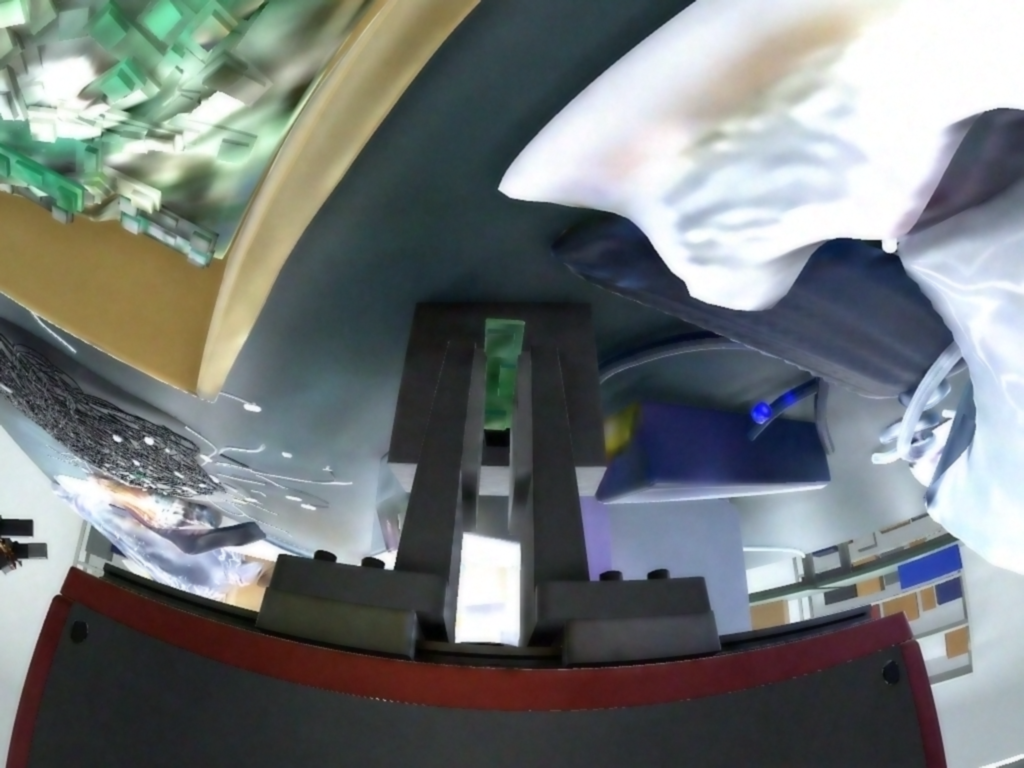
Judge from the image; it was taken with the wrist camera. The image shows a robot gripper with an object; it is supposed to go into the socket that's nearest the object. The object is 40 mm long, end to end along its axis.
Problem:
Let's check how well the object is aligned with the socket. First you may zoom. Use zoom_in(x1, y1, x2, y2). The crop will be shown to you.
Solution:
zoom_in(410, 330, 560, 480)
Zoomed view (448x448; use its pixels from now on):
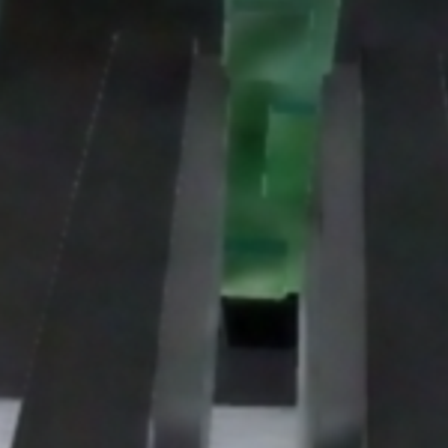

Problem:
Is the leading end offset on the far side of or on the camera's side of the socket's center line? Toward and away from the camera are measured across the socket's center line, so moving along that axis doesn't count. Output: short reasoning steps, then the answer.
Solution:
Leading end at (259, 292), socket at (268, 326)
Gap along the axis ≈ 14.3 mm
Pushed straight in, it lands at (265, 354)
Its miss has a component of 27.9 px towards the camera
Scale that way ≈ 8.4 px/mm
Offset = 27.9 / 8.4 = 3.3 mm
=> camera's side

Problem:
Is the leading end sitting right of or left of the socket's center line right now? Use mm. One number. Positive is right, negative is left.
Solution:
-0.5

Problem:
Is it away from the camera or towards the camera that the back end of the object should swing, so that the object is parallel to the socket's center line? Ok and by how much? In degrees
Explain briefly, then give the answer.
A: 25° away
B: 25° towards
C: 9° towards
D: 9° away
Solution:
If it were straight, the object would be seen about 27° from end-on
It's seen about 36° from end-on
Its back end leans 36 - 27 = 9° away from the camera, so its leading end points towards the camera
=> C

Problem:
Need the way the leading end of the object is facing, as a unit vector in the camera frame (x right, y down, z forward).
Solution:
[-0.07, 0.66, 0.75]
